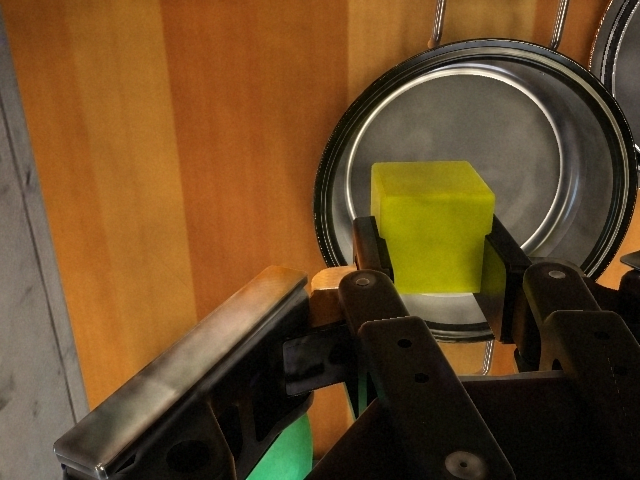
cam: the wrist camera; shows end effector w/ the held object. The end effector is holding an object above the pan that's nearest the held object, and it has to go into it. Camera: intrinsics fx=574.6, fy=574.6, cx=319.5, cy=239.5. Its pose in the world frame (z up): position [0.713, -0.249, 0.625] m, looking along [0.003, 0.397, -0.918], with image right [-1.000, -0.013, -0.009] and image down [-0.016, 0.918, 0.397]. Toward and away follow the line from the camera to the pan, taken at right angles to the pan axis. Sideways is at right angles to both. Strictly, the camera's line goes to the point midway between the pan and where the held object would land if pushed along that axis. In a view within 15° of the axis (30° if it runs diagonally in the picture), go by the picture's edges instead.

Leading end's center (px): [417, 206]
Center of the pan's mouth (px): [473, 207]
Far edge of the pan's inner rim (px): [534, 321]
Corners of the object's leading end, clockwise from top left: [371, 161], [469, 159], [461, 247], [369, 249]
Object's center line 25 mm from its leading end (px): [432, 240]
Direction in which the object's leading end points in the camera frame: [-0.01, -0.42, 0.91]
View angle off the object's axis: 24°
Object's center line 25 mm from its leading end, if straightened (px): [431, 237]
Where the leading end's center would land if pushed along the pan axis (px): [416, 203]
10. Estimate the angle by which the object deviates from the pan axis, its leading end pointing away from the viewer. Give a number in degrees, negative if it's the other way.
-2
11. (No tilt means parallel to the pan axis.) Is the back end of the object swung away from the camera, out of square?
Yes
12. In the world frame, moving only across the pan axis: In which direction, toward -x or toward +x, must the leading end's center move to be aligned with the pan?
-x
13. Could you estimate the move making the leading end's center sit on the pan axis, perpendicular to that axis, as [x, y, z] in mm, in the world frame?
[-17.9, 1.2, 0.0]
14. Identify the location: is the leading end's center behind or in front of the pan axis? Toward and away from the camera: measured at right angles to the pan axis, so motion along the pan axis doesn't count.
In front
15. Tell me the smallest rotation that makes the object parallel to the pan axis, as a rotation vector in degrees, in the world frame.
[2, 1, 0]
